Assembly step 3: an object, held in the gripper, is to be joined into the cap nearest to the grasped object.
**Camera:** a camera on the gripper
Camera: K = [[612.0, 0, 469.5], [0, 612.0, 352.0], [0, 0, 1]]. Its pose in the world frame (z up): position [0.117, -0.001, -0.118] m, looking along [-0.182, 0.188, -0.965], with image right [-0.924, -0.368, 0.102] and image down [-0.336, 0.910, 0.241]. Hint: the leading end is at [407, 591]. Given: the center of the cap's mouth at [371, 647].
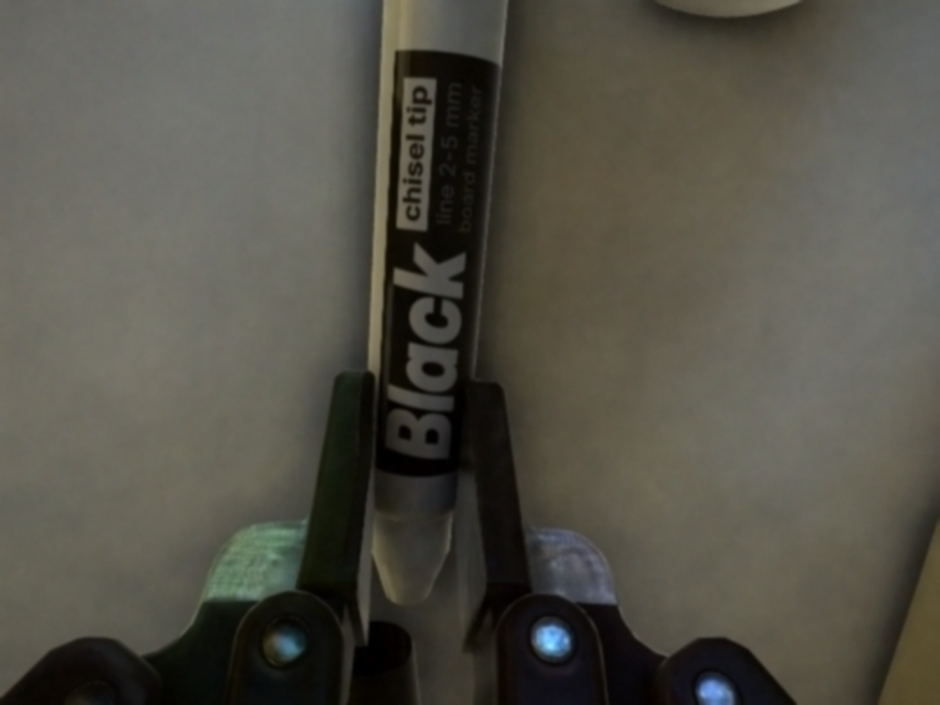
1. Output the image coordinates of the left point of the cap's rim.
[331, 651]
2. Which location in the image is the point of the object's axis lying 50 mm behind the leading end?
[423, 331]
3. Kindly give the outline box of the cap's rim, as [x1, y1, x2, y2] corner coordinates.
[331, 621, 411, 677]
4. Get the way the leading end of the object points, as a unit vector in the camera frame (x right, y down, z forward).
[-0.08, 0.96, 0.26]
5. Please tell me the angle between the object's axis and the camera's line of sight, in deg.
53.6°
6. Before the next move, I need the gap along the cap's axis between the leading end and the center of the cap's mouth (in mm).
9.7 mm
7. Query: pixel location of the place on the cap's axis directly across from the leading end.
[369, 601]
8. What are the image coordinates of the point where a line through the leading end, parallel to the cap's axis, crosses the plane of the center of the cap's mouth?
[408, 636]
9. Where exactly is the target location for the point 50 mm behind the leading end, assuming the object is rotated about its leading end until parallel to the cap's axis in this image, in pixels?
[399, 329]
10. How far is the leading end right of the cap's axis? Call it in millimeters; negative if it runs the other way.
6.9
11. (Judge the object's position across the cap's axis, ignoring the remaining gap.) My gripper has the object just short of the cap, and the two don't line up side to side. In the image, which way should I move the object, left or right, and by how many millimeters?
Left, 6.9 mm
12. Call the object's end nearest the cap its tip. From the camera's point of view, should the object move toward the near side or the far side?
Toward the near side.
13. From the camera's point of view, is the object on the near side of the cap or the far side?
The far side.
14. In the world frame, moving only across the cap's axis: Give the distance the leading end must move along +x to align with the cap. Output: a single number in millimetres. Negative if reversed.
6.3
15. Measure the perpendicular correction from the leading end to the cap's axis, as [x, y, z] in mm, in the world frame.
[6.3, 2.5, 2.4]
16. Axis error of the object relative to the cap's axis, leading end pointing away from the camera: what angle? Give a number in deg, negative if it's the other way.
1.8
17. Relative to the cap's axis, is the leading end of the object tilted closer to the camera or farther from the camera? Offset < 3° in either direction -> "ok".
ok
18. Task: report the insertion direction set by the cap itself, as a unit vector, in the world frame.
[-0.37, 0.93, 0.00]
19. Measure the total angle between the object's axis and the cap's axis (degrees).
4.9°
